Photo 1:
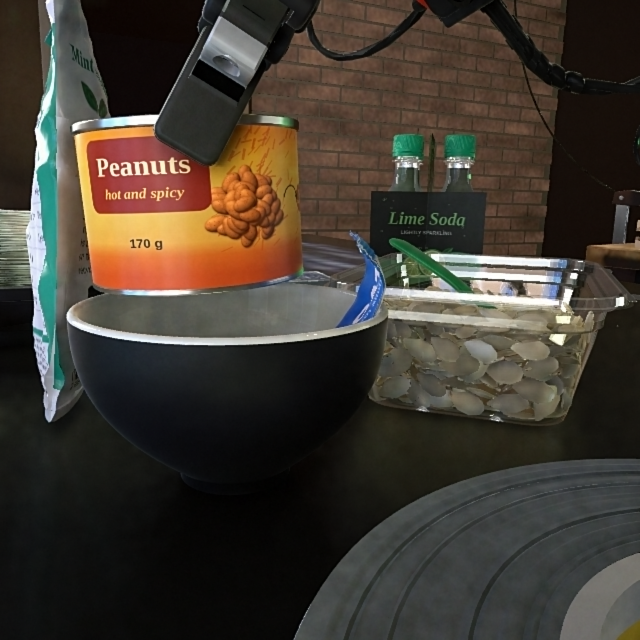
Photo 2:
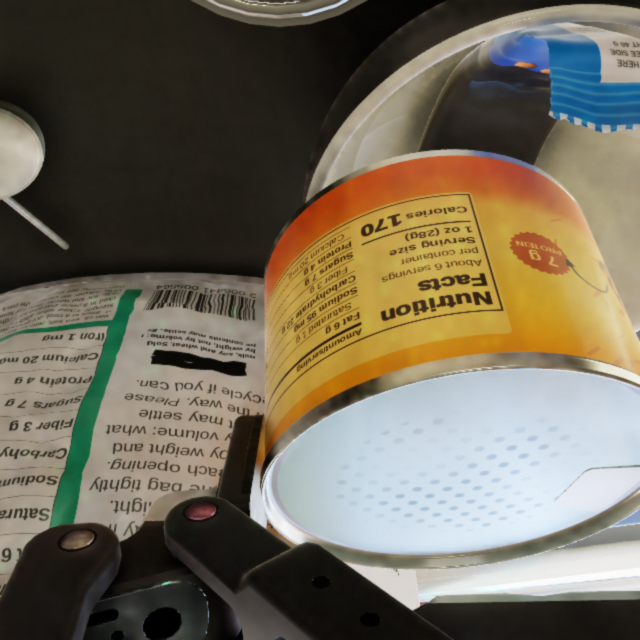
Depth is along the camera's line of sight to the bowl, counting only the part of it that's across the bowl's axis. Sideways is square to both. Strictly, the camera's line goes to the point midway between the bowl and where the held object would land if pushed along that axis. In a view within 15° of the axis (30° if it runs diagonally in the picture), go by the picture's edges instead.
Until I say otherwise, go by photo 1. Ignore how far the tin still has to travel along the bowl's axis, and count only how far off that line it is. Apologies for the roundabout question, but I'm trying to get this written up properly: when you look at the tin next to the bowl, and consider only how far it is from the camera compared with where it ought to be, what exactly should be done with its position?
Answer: Move it closer to the camera
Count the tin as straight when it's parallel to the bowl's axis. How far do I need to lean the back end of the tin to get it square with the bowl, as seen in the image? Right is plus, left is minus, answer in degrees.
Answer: 3°
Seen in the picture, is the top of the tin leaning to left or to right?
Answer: left
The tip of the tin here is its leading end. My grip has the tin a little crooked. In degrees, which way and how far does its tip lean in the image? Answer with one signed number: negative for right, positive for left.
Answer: -3°
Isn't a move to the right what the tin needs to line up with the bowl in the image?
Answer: Yes
